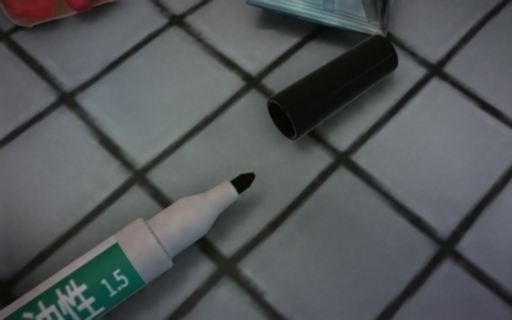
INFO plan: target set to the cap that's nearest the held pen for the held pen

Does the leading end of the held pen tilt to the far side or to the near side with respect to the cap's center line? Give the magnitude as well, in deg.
near side, 1°
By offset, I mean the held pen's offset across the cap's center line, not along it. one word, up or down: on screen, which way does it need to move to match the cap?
up
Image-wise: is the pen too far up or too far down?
Too far down
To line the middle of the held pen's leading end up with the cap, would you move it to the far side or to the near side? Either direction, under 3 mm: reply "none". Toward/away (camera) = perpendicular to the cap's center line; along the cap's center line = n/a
far side
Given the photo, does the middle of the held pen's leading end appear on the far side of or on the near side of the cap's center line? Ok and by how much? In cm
near side, 0.5 cm
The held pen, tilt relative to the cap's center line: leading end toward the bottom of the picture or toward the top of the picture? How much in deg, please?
0°
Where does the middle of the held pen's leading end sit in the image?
[254, 174]
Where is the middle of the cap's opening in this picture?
[281, 120]
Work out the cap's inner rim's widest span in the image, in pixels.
40 px
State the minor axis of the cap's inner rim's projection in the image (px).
14 px
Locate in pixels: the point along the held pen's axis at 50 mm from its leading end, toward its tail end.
[94, 284]
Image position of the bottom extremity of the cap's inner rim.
[292, 136]
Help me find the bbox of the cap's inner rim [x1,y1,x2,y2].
[269, 102, 294, 137]
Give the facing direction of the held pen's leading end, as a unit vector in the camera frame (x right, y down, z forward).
[0.80, -0.54, 0.25]
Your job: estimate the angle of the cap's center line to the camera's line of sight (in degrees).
69°
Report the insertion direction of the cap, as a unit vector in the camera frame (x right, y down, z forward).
[0.80, -0.54, 0.27]
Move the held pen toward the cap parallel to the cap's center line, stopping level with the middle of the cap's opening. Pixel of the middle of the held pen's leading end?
[303, 140]
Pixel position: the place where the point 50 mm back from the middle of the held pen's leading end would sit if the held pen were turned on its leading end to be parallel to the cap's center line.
[93, 283]
